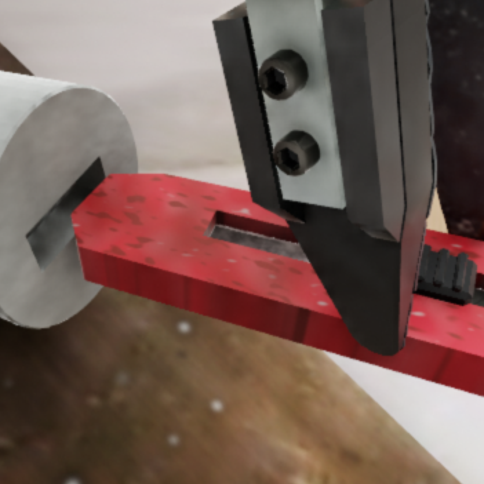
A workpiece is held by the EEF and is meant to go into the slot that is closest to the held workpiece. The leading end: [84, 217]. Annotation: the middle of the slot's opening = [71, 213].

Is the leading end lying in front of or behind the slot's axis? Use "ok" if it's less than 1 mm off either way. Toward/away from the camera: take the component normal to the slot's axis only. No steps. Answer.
ok
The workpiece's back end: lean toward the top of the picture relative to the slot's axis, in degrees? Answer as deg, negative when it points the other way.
2
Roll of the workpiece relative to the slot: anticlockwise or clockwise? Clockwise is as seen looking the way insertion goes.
Clockwise
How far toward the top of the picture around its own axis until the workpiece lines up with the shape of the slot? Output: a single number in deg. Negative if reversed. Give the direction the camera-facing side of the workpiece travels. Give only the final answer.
-4
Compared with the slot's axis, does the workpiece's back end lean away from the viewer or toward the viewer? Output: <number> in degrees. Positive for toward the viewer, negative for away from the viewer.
-10
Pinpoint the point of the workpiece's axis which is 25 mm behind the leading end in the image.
[191, 245]
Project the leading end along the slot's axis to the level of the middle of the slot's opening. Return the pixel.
[70, 213]
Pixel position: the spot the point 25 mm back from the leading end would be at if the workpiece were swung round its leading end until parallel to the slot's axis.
[182, 247]
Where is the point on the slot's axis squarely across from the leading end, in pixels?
[84, 217]
